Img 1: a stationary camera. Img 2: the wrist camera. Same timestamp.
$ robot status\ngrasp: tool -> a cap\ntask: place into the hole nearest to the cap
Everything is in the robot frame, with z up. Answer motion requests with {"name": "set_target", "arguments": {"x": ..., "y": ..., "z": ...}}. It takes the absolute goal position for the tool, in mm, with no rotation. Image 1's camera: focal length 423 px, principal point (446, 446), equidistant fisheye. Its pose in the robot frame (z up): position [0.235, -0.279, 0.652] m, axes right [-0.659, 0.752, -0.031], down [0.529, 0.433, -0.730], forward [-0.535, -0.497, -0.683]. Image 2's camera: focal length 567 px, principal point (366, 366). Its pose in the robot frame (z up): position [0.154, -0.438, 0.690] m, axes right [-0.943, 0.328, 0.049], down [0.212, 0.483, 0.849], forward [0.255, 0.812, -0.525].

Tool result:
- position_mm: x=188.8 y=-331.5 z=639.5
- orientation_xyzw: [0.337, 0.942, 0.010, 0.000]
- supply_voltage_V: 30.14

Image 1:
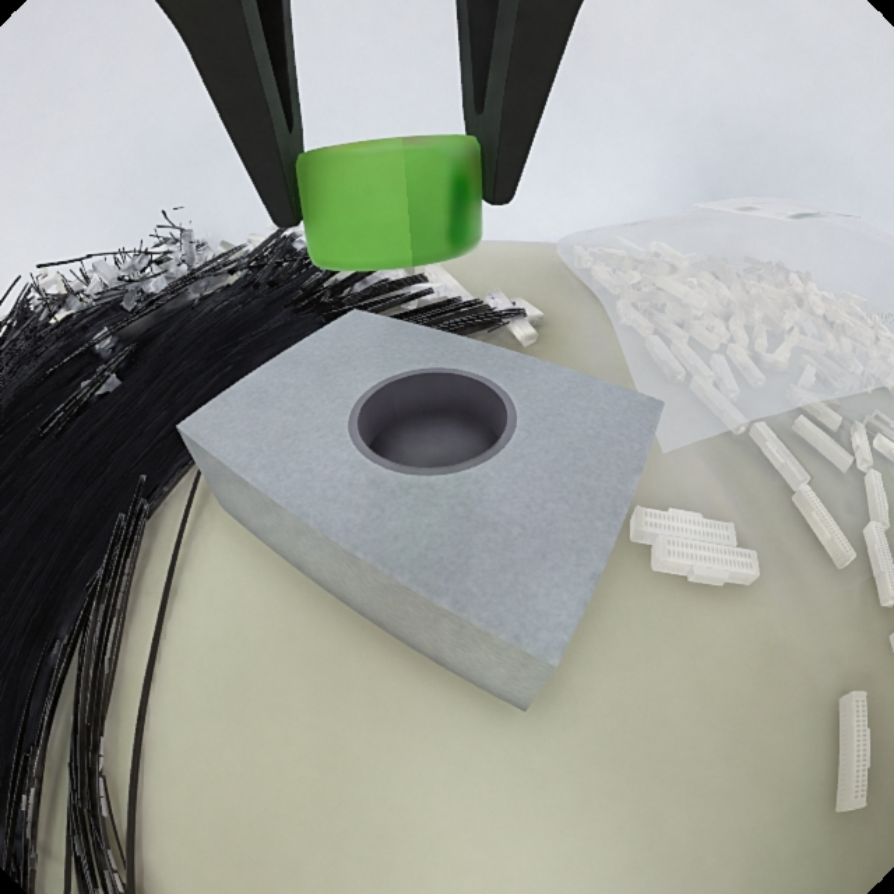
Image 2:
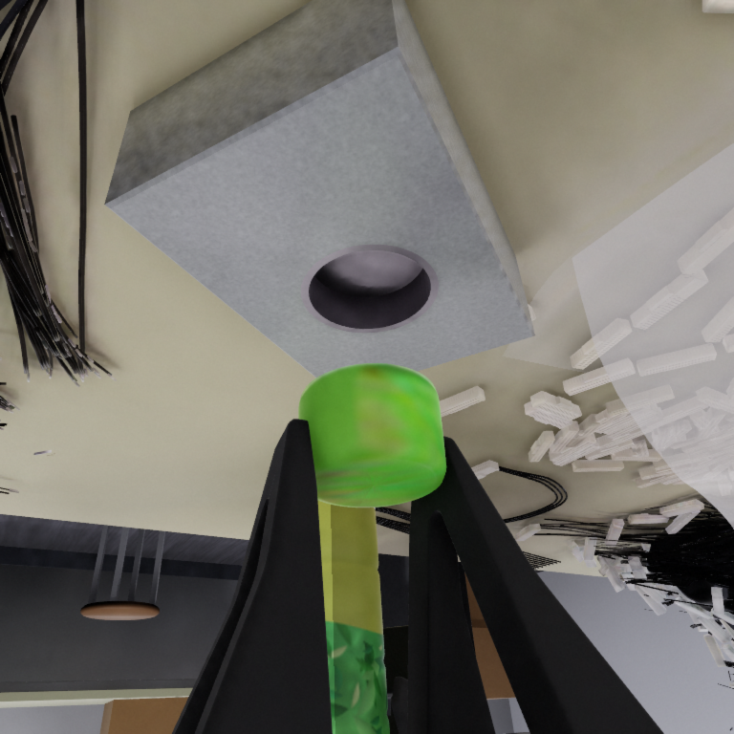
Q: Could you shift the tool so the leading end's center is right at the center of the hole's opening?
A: {"name": "set_target", "arguments": {"x": 188.7, "y": -325.3, "z": 604.9}}

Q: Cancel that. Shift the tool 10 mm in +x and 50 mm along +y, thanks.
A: {"name": "set_target", "arguments": {"x": 198.8, "y": -281.5, "z": 639.5}}
